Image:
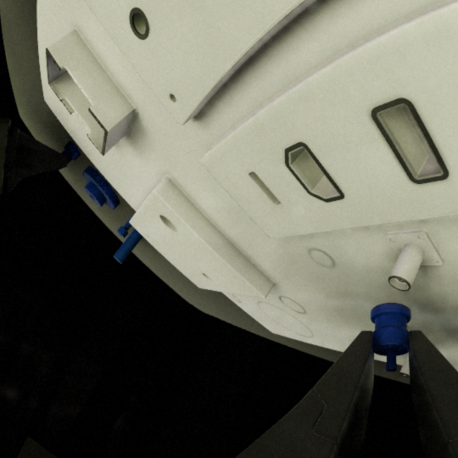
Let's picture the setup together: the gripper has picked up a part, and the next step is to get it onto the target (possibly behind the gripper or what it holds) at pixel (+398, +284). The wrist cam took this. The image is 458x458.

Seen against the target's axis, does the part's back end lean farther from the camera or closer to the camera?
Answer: closer
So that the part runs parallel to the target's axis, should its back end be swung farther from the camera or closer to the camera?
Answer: farther
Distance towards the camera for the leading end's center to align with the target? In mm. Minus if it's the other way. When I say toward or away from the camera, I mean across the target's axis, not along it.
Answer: +8.5
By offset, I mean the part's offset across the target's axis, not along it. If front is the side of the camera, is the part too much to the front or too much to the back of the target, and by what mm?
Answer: Too much to the back, 8.5 mm.
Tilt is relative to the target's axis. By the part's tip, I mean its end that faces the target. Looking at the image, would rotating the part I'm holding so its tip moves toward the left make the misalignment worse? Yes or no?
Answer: Yes
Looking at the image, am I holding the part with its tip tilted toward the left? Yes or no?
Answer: Yes
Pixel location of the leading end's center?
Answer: [390, 311]
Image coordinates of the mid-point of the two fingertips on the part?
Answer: [394, 337]
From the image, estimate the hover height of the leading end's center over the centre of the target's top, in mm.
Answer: 6.8 mm
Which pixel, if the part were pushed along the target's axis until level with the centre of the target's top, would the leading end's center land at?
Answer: [397, 295]
